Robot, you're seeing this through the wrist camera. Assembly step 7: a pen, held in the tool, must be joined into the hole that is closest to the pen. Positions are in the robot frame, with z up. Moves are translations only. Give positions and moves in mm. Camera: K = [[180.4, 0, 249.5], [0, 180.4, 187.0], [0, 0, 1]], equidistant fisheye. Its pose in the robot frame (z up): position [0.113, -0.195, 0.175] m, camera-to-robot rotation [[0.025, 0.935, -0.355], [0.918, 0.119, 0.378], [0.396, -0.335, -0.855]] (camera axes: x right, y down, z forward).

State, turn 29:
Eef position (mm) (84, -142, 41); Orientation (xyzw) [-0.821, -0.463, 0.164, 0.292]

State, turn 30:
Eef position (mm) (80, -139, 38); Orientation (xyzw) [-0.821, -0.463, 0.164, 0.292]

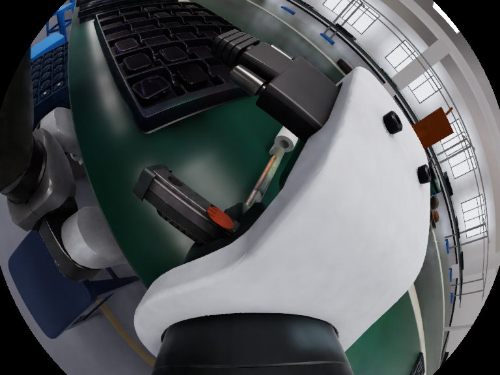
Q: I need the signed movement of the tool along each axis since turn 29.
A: (-4, 3, -3)
